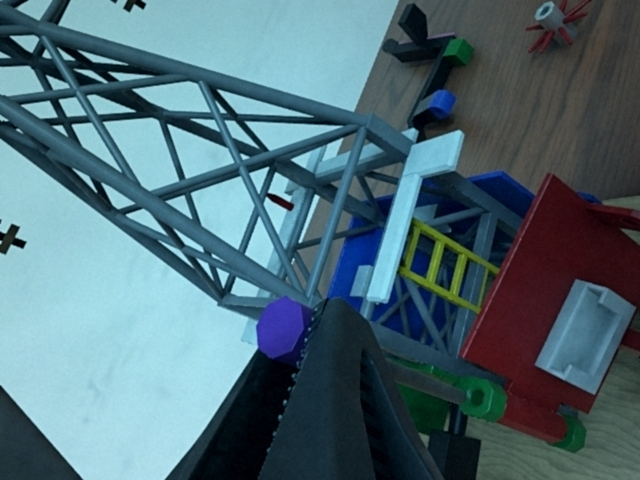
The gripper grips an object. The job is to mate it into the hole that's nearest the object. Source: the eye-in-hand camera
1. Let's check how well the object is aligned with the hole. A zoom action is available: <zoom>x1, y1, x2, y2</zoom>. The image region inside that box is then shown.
<zoom>390, 350, 500, 460</zoom>
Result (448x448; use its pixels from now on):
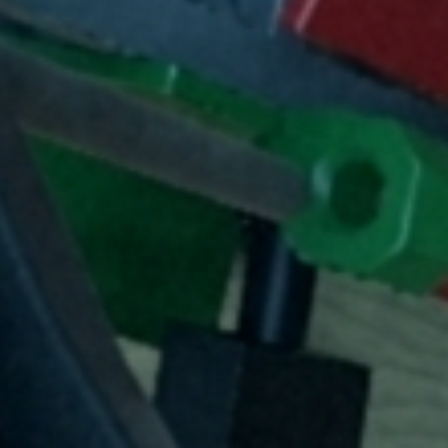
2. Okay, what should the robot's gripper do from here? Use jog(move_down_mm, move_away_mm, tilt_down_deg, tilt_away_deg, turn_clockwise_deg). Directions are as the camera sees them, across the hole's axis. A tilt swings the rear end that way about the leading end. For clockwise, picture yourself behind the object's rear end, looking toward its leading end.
jog(-2.5, -1.8, 0, 19, 0)
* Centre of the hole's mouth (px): [347, 190]
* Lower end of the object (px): [301, 198]
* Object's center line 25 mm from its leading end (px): [201, 160]
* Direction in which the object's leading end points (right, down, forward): [0.58, 0.37, 0.72]
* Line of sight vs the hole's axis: 40 deg
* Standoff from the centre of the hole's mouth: 4 mm
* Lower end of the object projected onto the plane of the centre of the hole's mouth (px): [326, 208]
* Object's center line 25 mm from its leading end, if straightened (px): [135, 133]
